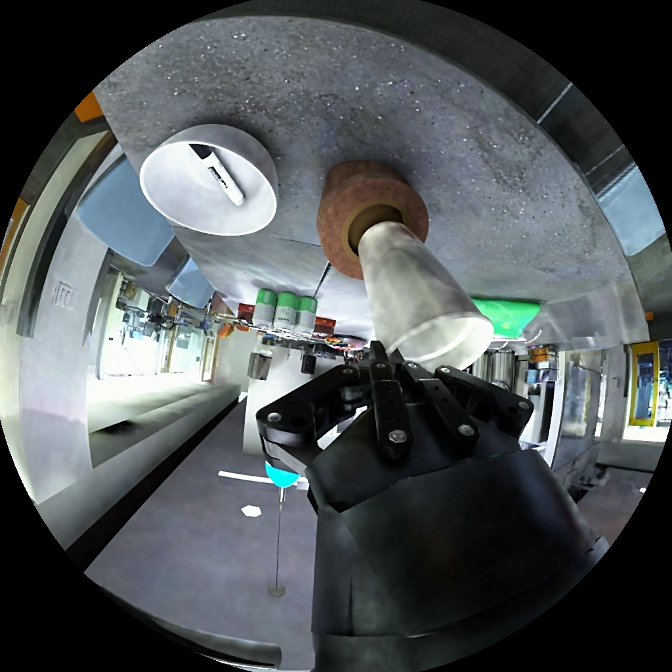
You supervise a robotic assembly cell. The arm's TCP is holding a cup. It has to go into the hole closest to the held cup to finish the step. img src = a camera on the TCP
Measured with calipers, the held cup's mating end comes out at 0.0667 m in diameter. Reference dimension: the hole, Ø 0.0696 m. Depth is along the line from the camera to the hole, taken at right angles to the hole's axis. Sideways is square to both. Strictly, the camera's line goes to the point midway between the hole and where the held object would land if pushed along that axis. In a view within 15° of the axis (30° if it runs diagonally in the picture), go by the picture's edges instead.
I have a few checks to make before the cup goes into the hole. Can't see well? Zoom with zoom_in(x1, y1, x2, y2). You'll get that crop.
zoom_in(270, 140, 530, 400)
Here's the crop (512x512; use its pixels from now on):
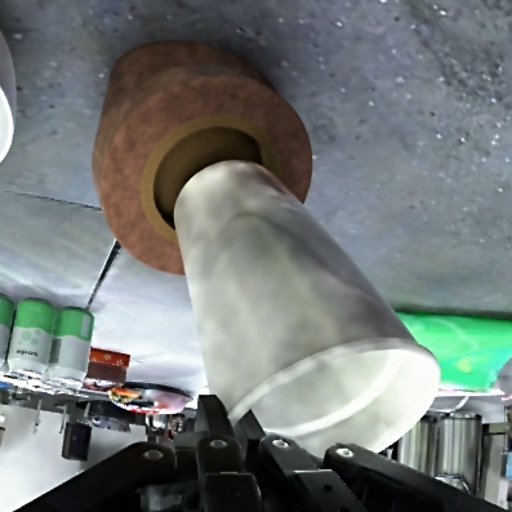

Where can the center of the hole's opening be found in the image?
[214, 184]

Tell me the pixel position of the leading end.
[229, 209]

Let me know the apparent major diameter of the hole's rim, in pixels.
123 px

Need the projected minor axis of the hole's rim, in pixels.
105 px

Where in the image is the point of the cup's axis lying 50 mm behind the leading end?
[257, 261]

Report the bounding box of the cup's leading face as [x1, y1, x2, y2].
[173, 158, 281, 253]

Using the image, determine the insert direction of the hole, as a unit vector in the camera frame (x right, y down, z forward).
[-0.21, -0.73, 0.65]

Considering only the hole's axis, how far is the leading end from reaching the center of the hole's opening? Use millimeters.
3 mm

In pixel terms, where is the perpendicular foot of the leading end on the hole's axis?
[216, 187]

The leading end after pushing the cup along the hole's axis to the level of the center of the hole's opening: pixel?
[227, 206]

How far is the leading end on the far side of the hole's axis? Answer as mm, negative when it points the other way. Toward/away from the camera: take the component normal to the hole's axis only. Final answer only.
17

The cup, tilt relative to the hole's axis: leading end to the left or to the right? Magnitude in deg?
Right, 6°

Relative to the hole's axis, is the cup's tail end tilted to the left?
Yes
